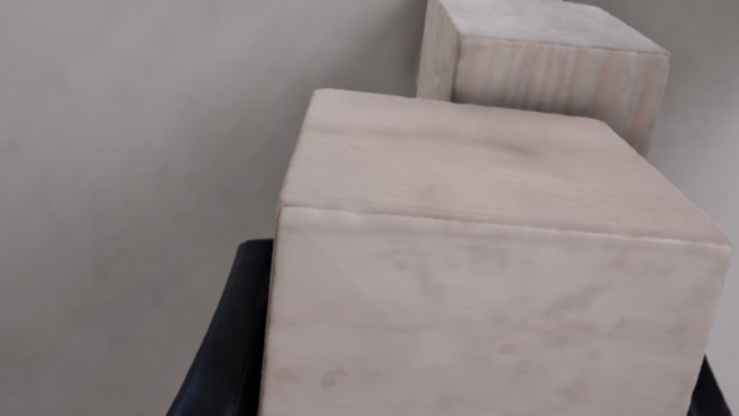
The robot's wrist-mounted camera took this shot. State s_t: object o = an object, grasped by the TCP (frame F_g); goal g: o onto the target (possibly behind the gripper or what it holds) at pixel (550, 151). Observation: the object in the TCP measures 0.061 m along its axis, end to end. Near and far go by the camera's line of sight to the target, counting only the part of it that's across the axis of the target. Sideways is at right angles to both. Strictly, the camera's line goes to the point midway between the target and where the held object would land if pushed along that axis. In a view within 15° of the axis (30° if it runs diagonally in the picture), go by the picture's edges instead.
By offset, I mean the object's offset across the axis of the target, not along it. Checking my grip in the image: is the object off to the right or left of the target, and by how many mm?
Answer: Left, 29.8 mm
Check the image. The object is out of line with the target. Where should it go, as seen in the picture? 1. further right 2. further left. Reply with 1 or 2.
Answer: 1
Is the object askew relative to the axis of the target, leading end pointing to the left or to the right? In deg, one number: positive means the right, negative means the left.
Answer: 0
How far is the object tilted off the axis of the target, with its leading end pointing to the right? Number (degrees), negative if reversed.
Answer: 0
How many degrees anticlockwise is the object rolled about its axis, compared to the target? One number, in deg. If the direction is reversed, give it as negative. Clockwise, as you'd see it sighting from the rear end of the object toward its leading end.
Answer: -2
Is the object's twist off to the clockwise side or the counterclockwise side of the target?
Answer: clockwise
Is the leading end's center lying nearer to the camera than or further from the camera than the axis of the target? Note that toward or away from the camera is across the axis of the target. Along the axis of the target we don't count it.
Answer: Further
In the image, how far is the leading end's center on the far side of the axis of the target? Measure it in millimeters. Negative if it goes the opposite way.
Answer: +3.5
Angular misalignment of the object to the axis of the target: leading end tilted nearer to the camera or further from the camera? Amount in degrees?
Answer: 6° further
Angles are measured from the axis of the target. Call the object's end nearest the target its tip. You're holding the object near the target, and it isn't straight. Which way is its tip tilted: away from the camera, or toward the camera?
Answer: away
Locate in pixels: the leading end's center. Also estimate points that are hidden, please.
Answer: (441, 235)
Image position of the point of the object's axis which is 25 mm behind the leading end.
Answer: (454, 293)
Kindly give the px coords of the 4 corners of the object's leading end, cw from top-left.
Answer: (312, 84), (601, 118), (549, 361), (287, 347)
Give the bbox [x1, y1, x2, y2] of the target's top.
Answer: [430, 33, 676, 249]
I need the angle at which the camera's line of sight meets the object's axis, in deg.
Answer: 26
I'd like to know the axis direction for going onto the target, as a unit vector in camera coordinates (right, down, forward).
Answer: [-0.19, -0.39, 0.90]
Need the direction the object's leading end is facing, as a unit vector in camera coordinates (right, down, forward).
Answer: [-0.14, -0.30, 0.94]
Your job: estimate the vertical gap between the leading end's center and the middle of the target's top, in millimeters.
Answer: 6.8
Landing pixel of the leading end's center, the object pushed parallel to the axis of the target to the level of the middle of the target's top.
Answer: (437, 220)
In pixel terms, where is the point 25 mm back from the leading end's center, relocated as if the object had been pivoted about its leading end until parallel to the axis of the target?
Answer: (461, 303)
